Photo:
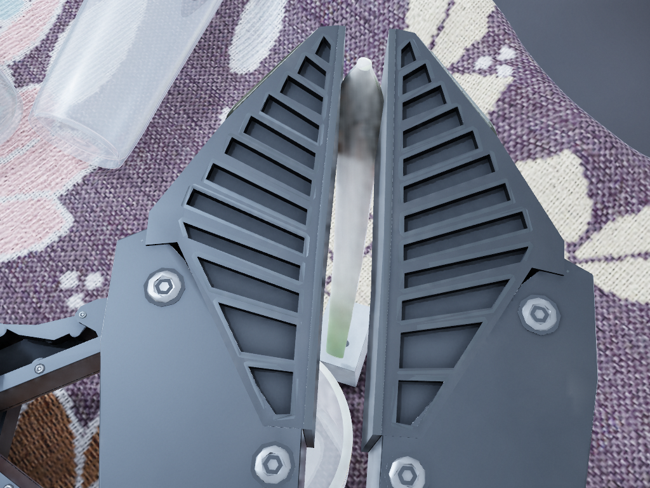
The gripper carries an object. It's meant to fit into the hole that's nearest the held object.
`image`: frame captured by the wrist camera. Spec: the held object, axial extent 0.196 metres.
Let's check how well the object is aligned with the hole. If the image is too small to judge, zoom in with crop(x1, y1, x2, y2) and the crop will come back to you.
crop(280, 320, 380, 420)
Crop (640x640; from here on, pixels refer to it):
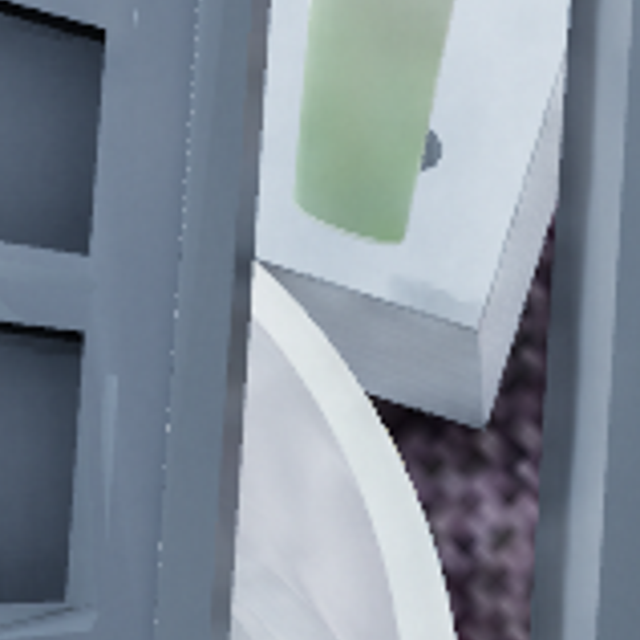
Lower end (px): [348, 219]
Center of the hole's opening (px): [372, 134]
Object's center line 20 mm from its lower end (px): [356, 148]
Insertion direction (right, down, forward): [0.06, 0.40, 0.91]
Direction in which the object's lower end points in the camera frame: [-0.01, 0.40, 0.92]
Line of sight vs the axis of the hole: 15 degrees
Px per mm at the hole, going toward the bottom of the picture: 13.2
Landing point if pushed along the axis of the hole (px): [355, 259]
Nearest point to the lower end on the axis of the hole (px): [365, 90]
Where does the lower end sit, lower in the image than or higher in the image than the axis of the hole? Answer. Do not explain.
Lower
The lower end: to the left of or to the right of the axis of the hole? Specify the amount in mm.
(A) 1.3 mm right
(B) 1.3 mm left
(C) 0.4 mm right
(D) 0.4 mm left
B
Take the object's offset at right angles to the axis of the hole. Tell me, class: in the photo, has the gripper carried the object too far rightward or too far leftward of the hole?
It has carried it too far leftward.
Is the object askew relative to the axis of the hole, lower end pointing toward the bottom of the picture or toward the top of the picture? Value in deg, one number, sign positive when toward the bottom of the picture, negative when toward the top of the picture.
0
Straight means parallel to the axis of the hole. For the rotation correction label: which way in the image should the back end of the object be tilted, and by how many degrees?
Left, 4°
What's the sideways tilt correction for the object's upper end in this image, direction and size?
Left, 4°
